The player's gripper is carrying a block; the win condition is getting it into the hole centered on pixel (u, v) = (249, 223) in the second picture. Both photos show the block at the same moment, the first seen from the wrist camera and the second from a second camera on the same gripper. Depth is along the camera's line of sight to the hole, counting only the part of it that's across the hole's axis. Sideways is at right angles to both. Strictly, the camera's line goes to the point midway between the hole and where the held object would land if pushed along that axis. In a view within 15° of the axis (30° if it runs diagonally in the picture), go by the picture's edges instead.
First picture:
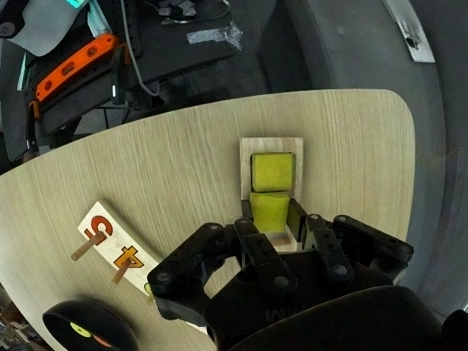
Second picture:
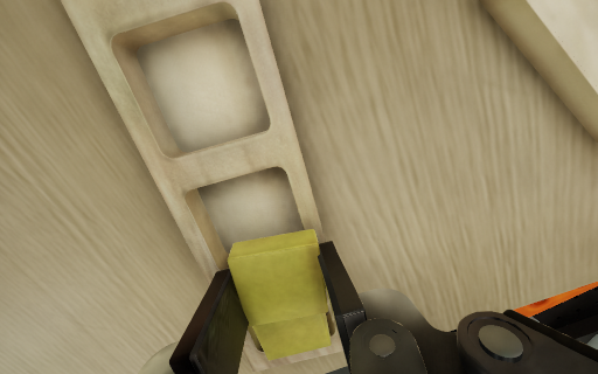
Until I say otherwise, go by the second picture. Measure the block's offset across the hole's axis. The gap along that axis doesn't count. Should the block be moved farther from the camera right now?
No
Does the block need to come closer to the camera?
Yes.
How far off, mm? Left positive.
-15.1 mm
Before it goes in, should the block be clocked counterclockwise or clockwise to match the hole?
counterclockwise
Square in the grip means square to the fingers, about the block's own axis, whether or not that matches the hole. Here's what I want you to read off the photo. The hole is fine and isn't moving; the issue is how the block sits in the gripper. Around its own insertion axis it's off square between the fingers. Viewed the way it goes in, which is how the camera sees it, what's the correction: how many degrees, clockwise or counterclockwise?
6 degrees counterclockwise
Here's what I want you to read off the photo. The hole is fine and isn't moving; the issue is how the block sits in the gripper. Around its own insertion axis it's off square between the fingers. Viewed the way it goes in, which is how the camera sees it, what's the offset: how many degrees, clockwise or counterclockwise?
6 degrees clockwise
